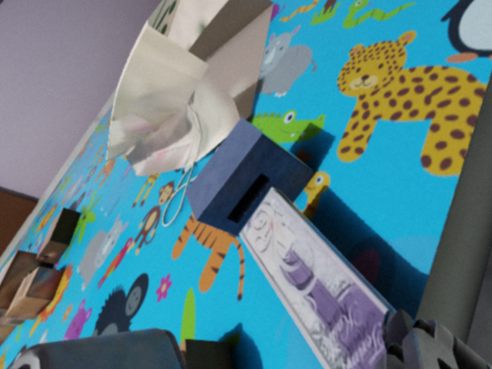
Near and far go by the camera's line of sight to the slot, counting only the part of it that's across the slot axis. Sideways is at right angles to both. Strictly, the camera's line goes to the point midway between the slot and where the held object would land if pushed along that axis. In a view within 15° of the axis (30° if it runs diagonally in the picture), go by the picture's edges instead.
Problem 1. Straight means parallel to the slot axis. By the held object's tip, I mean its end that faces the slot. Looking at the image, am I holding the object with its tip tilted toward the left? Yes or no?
Yes
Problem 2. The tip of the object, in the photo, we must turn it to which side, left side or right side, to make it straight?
right
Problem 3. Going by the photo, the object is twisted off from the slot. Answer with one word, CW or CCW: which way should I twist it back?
CW
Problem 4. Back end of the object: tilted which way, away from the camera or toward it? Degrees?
Away from the camera, 6°
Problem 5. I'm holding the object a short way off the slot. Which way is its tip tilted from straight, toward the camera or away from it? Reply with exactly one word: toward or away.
toward
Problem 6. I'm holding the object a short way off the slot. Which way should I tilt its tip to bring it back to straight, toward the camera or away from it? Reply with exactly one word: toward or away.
away
